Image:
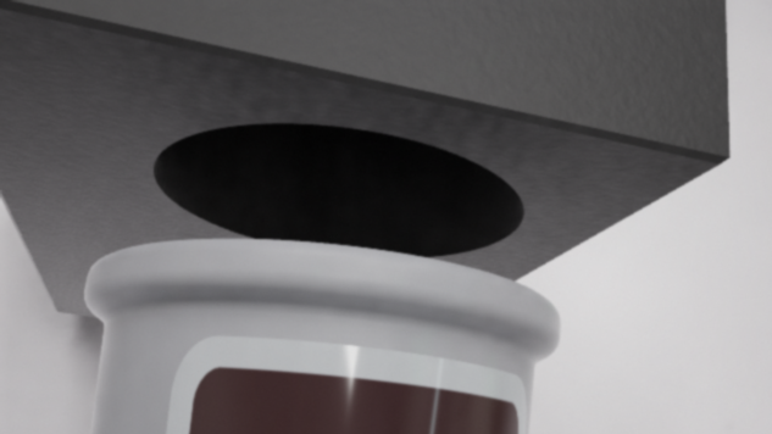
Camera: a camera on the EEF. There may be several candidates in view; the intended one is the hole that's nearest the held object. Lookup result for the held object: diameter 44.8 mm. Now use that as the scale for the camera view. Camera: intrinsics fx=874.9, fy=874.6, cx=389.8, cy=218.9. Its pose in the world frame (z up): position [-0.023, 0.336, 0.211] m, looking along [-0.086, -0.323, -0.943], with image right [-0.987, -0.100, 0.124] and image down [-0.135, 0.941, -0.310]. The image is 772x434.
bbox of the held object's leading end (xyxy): [90, 233, 561, 334]
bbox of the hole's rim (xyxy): [153, 123, 522, 258]
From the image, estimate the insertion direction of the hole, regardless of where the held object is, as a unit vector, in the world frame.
[0.00, -1.00, 0.00]
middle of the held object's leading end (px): (328, 295)
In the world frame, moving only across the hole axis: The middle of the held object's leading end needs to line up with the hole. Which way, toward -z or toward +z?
-z
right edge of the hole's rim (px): (520, 226)
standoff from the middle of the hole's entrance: 16.2 mm
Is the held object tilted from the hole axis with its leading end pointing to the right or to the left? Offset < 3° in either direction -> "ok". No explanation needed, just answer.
ok
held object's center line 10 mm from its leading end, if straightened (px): (315, 398)
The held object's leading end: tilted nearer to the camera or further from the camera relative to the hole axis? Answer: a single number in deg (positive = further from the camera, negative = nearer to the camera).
-3
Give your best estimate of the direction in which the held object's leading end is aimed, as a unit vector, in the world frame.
[0.02, -1.00, 0.05]
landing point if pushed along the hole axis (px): (347, 143)
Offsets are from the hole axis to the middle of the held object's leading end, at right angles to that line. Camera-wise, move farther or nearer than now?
Farther
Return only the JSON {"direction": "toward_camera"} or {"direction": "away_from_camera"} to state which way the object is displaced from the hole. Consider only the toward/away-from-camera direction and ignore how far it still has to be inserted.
{"direction": "toward_camera"}
